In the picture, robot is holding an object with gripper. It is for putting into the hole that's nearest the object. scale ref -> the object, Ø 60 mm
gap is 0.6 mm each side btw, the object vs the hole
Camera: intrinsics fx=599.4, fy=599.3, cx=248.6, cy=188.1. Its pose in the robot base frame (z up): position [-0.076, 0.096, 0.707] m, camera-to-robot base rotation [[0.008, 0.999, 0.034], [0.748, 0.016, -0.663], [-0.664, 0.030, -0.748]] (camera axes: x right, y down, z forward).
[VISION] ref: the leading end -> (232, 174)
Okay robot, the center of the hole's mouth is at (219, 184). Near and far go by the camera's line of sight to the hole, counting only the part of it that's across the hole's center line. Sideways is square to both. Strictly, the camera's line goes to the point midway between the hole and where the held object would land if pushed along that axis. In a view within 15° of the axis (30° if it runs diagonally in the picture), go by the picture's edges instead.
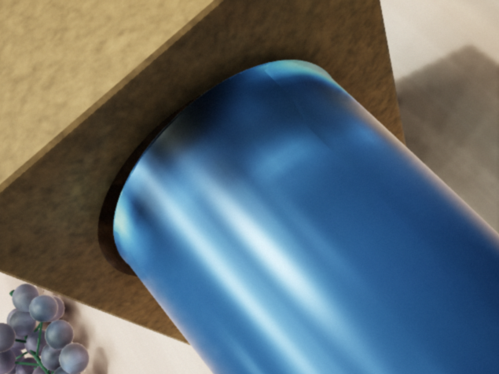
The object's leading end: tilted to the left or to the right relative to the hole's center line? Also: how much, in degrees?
Left, 1°

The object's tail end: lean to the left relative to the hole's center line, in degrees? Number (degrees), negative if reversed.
-1

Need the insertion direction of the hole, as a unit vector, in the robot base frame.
[-0.64, -0.77, 0.00]

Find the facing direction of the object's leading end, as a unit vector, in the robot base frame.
[-0.64, -0.77, 0.03]

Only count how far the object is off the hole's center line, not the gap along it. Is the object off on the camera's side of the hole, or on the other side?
the camera's side

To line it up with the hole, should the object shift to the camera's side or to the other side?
the other side

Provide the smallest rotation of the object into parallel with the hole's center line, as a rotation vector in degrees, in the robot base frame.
[1, -1, 0]

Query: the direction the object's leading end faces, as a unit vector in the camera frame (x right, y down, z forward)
[-0.60, -0.65, 0.47]

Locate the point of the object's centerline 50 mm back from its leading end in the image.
(392, 348)

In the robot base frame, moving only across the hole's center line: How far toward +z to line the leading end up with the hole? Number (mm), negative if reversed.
-2.7

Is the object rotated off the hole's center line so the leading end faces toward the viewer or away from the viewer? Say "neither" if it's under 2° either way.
neither

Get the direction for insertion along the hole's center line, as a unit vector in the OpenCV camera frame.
[-0.58, -0.65, 0.49]

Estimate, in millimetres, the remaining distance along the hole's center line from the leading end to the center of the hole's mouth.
3.8 mm

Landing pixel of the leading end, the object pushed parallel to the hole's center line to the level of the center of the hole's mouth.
(223, 163)
